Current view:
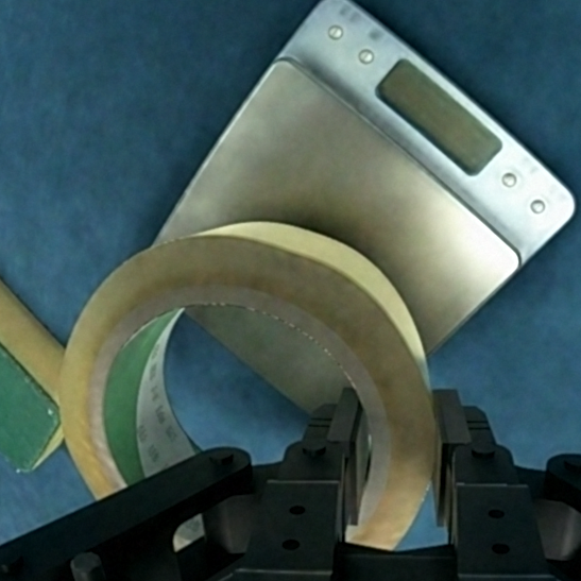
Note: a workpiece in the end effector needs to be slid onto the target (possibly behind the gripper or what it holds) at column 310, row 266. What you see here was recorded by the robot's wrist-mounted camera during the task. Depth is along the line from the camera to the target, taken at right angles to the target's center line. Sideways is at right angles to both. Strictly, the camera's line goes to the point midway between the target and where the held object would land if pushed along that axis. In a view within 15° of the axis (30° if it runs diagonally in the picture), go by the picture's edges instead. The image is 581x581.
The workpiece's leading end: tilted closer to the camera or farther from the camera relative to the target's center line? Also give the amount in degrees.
Farther, 14 degrees
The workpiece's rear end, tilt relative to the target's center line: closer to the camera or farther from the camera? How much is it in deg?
Closer, 14 degrees
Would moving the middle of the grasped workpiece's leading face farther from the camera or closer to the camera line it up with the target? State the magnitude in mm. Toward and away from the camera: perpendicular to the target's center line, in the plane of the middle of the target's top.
Closer, 36.0 mm
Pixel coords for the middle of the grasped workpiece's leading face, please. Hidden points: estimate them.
[266, 383]
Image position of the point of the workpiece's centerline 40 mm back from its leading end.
[234, 434]
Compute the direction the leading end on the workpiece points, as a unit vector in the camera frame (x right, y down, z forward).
[0.02, -0.23, 0.97]
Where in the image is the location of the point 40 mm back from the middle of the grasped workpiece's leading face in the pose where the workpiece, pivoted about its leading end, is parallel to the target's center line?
[219, 456]
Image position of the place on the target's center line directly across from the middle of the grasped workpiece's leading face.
[294, 285]
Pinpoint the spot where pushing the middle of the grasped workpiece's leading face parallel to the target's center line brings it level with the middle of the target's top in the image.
[283, 358]
